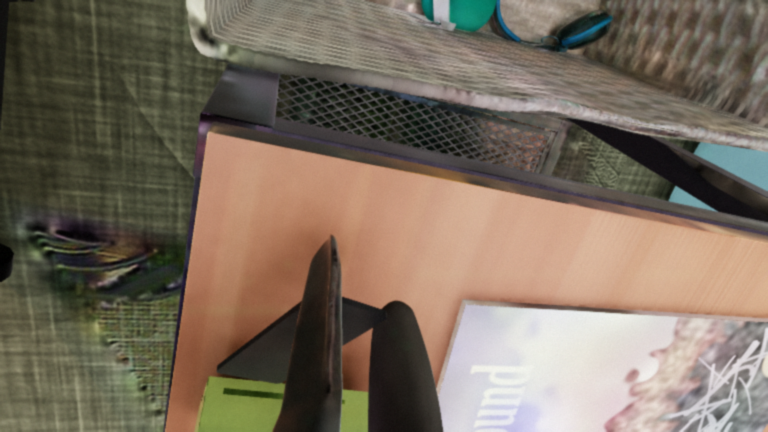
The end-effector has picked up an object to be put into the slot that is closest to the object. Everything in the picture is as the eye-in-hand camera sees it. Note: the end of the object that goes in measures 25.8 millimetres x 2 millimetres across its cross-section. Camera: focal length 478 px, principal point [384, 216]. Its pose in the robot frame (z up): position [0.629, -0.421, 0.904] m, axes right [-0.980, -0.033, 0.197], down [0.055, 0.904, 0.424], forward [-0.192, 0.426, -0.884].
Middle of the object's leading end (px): [248, 376]
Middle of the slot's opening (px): [254, 393]
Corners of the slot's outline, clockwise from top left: [223, 387], [284, 393], [284, 399], [222, 394]
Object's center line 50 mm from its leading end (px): [322, 325]
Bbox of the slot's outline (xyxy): [222, 387, 284, 399]
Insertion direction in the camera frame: [-0.37, 0.62, 0.70]
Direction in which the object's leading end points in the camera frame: [-0.63, 0.51, 0.59]
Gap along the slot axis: 36.2 mm
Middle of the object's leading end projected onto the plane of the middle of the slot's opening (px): [233, 408]
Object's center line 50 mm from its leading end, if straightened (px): [276, 311]
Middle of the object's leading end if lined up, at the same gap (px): [271, 360]

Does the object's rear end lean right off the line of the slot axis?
Yes

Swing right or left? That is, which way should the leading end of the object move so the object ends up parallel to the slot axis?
Right

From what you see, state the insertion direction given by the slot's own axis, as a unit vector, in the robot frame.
[0.26, 0.87, -0.43]

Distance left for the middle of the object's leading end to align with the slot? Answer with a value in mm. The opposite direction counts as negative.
-5.3

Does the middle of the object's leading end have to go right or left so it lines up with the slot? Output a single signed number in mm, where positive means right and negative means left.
5.3

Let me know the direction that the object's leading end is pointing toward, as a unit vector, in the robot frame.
[0.53, 0.73, -0.43]

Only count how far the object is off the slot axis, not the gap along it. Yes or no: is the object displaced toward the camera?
Yes

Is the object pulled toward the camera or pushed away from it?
pulled

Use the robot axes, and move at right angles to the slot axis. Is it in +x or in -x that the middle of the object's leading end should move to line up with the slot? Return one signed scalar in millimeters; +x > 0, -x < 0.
-8.3

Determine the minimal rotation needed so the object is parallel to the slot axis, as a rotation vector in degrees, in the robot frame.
[3, 7, 16]

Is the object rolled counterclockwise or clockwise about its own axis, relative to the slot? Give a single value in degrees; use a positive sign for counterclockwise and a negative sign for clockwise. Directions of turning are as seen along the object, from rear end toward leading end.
2
